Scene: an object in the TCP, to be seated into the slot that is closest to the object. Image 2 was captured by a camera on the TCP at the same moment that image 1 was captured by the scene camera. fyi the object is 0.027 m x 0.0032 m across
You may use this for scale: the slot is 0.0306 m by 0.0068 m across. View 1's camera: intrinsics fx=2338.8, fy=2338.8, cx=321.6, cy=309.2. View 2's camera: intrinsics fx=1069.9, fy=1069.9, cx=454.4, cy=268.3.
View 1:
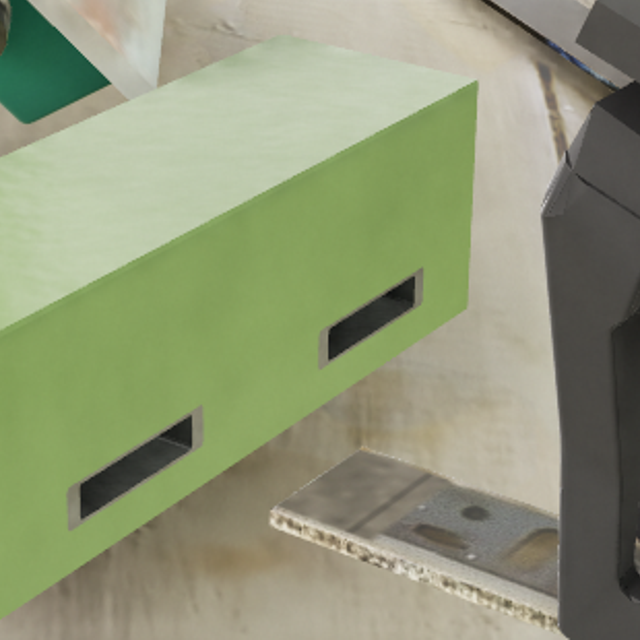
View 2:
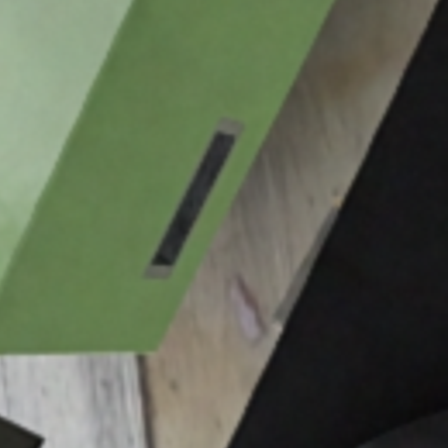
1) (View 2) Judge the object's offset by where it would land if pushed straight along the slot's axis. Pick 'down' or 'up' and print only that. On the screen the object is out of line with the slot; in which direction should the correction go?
down

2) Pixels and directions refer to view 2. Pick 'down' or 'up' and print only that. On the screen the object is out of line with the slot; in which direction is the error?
up

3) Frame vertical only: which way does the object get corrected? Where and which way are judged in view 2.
Toward the bottom

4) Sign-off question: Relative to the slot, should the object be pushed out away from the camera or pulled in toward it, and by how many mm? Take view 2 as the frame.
Out away from the camera, 6.2 mm
